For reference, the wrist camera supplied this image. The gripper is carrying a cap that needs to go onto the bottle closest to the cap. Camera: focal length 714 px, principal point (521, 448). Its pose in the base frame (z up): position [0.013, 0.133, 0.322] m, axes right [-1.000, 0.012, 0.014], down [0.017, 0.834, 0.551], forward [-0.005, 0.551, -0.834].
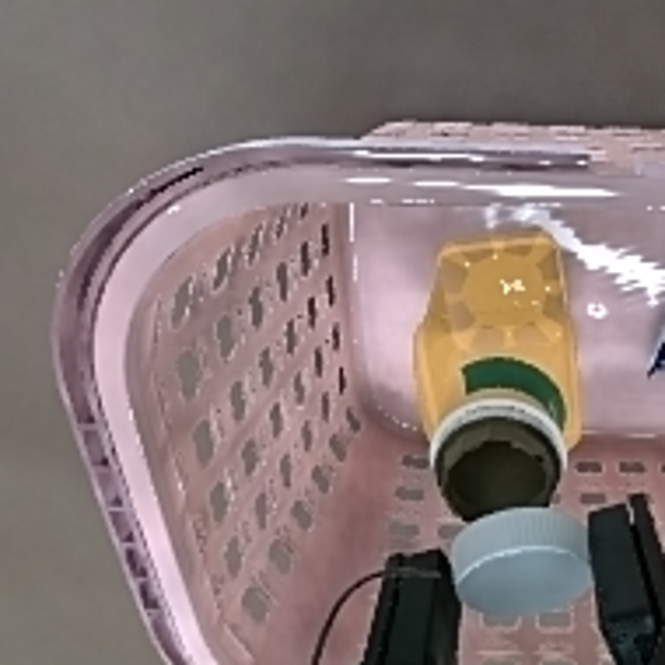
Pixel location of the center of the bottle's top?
(497, 487)
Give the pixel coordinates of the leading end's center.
(520, 546)
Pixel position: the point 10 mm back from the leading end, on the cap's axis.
(524, 577)
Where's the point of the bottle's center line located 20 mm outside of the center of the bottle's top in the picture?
(496, 532)
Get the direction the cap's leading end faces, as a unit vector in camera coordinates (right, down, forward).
[-0.12, -0.78, 0.62]
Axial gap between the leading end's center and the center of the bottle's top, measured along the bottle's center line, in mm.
14 mm
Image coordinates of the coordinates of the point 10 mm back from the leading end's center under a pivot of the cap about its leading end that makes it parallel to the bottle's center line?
(520, 570)
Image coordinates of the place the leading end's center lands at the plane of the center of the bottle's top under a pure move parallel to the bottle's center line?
(519, 514)
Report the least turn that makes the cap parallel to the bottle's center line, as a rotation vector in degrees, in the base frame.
[18, 6, 0]
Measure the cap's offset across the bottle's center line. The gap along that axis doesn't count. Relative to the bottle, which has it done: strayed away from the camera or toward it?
away
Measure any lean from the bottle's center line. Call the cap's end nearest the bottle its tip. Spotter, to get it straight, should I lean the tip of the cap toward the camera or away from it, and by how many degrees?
Away from the camera, 17.8°
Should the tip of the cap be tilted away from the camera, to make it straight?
Yes
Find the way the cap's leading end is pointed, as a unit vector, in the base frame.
[0.10, -0.31, -0.95]
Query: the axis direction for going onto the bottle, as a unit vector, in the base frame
[0.00, 0.00, -1.00]
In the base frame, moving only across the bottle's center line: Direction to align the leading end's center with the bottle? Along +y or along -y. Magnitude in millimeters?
10 mm -y
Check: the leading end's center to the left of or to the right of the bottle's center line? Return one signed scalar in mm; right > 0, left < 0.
7
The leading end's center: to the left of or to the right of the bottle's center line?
right
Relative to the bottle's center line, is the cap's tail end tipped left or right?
right
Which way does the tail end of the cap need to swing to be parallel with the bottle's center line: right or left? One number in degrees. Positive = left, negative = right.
6.2
